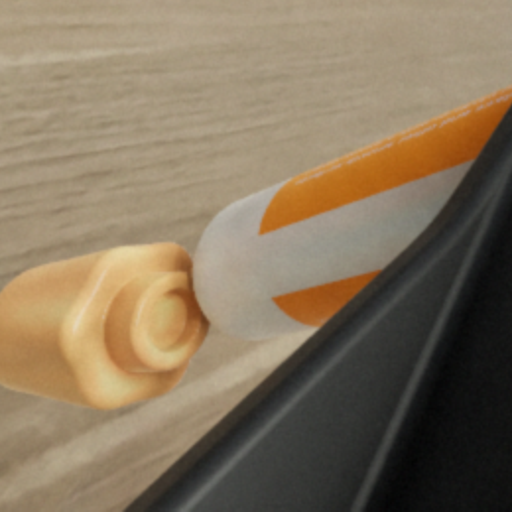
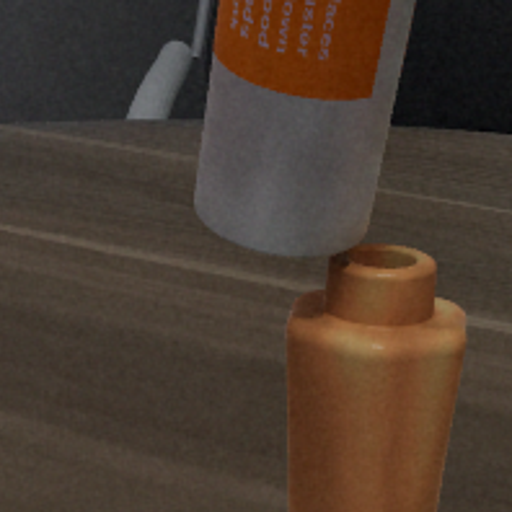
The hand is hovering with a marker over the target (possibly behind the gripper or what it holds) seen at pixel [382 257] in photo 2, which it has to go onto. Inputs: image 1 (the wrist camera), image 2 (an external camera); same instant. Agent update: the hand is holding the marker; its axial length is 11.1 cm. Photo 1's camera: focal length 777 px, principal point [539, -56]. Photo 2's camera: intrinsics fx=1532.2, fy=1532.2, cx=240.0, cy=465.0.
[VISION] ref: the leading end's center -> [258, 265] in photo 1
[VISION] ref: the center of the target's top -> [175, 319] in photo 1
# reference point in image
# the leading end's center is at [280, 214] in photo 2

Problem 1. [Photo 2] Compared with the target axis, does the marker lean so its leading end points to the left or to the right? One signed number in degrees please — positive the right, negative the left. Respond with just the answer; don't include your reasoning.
-6
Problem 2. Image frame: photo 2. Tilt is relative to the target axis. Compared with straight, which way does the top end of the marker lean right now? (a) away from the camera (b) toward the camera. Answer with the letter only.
b
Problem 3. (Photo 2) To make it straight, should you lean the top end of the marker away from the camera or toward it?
away
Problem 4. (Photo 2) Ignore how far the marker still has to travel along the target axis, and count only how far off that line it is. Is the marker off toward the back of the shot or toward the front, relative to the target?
Toward the back
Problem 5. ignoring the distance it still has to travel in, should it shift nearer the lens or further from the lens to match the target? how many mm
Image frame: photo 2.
nearer the lens, 1.0 mm
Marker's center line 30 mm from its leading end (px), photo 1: [396, 223]
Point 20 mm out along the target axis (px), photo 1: [292, 314]
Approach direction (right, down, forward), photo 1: [-0.85, 0.25, 0.46]
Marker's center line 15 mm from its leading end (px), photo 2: [305, 73]
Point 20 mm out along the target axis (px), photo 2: [399, 53]
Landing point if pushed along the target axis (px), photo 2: [279, 248]
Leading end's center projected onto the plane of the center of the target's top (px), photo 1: [240, 267]
